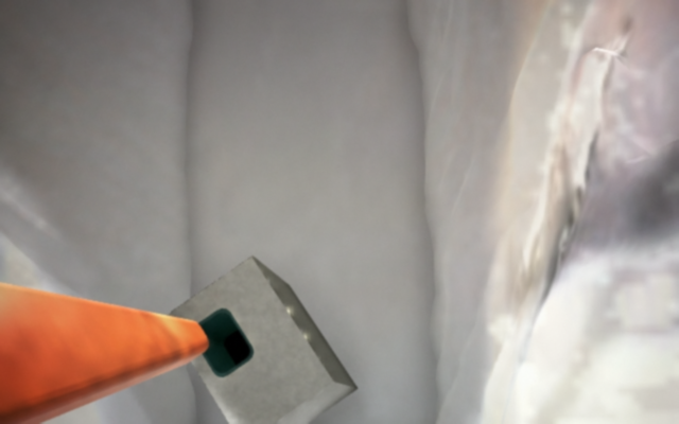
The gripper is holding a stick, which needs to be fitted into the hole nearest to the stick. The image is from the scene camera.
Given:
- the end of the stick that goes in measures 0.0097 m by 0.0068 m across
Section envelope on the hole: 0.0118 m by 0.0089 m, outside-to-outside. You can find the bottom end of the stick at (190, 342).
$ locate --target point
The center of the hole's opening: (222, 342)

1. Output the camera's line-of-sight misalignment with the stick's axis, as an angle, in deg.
17
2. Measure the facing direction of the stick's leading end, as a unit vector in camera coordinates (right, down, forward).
[0.12, 0.13, 0.98]
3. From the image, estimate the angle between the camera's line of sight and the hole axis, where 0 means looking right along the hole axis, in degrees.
15
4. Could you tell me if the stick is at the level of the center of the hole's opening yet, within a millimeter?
No
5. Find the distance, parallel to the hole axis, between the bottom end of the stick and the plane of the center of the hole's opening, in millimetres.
32 mm
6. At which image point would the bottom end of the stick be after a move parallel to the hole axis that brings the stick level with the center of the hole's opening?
(233, 353)
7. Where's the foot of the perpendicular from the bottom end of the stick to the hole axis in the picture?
(178, 328)
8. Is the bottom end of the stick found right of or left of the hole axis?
Right
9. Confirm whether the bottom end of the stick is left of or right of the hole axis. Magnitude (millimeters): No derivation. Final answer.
2 mm right
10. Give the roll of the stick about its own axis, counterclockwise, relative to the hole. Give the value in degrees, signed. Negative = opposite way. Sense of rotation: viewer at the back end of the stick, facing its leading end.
-1
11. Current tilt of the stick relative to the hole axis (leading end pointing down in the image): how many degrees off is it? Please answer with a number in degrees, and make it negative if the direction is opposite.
-6
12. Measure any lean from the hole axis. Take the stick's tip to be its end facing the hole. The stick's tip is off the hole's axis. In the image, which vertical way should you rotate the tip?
Down
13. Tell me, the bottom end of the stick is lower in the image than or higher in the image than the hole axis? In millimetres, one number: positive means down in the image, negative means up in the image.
+2
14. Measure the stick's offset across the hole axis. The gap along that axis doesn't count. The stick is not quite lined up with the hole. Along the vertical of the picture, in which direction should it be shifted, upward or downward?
Upward
